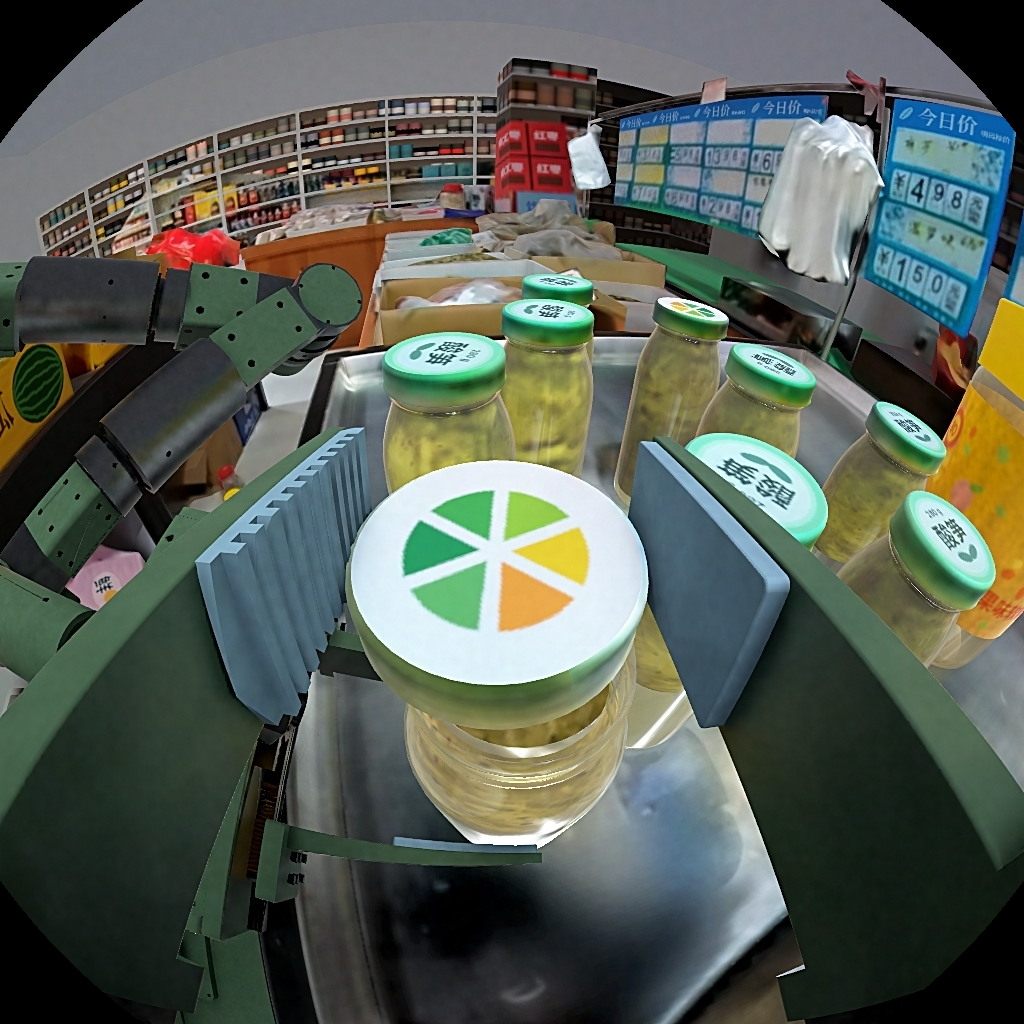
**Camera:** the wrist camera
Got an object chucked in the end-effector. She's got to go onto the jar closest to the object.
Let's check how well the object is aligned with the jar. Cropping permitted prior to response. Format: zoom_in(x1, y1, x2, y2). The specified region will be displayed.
zoom_in(280, 390, 710, 820)
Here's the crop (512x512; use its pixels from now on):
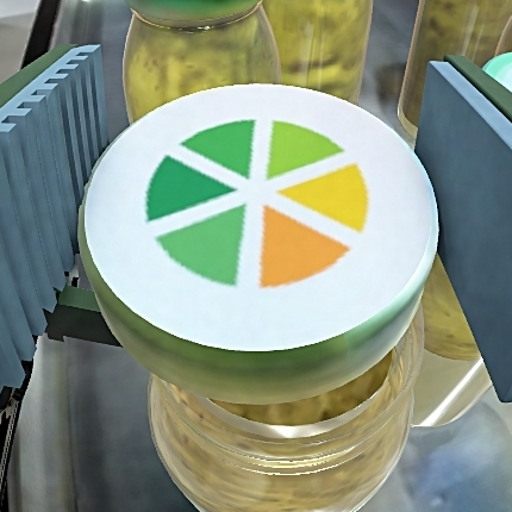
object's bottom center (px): x=258, y=244
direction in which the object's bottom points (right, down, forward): [-0.01, 0.73, 0.68]
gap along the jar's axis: 6.8 mm
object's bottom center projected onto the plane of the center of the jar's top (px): x=258, y=268
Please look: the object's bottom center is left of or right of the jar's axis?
left
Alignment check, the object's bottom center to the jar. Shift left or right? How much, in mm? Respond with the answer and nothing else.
5.0 mm right
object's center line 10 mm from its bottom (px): x=257, y=203
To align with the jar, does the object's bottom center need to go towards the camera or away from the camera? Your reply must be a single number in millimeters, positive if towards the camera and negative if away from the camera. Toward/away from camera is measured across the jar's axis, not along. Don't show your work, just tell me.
7.3
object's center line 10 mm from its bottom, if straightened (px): x=258, y=202
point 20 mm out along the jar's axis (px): x=294, y=230
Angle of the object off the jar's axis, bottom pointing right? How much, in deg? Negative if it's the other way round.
1
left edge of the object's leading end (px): x=97, y=236
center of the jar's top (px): x=288, y=308
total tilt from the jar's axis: 1°
